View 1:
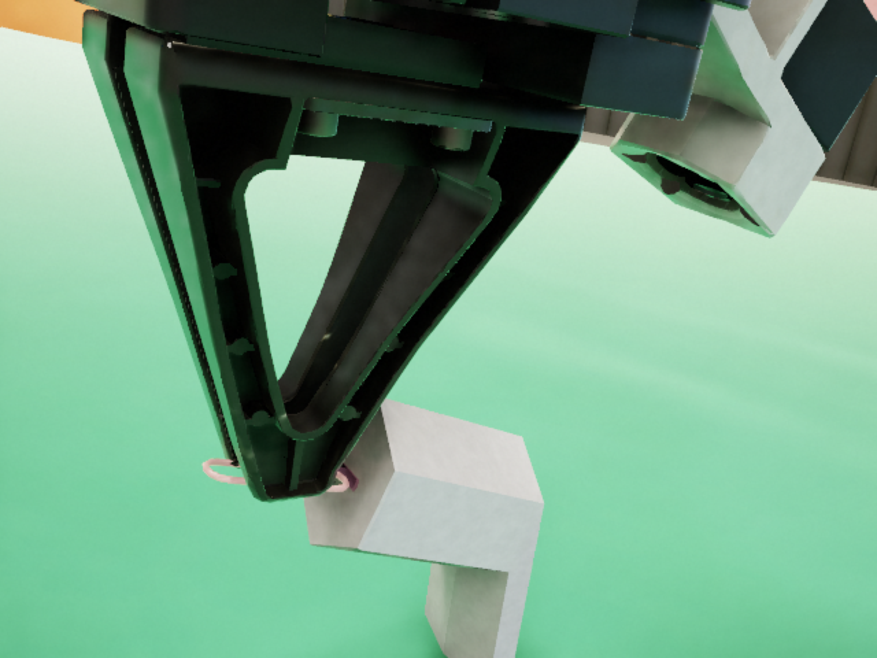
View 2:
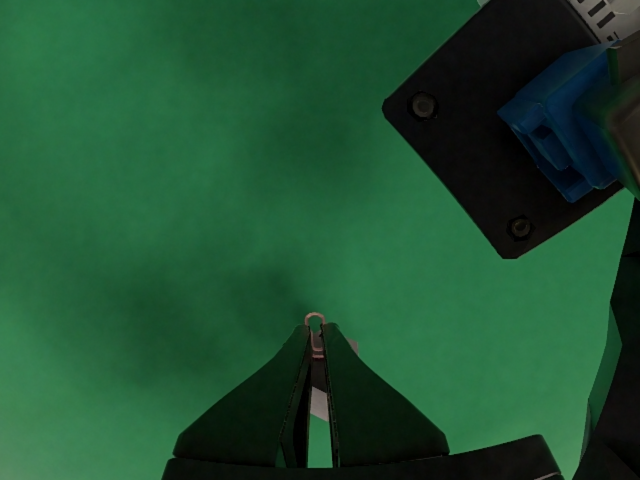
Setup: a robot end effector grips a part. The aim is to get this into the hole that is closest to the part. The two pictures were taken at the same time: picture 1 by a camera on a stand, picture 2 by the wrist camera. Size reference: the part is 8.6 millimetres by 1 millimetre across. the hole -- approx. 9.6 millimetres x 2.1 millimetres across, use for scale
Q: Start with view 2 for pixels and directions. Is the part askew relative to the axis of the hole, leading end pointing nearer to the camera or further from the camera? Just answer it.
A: nearer

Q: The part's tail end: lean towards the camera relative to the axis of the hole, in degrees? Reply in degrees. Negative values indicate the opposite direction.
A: -6
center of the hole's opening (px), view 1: (344, 471)
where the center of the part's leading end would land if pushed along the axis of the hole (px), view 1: (348, 480)
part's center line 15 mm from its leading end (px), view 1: (274, 473)
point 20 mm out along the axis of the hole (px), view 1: (249, 452)

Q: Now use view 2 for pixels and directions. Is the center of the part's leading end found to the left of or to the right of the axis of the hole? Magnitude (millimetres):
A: 2.6 mm left
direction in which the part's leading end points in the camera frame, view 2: [0.04, 0.81, 0.59]
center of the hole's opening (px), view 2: (325, 358)
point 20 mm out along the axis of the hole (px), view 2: (324, 333)
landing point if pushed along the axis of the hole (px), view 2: (319, 358)
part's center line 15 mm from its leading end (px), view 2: (317, 335)
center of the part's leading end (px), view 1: (347, 480)
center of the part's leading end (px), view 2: (319, 357)
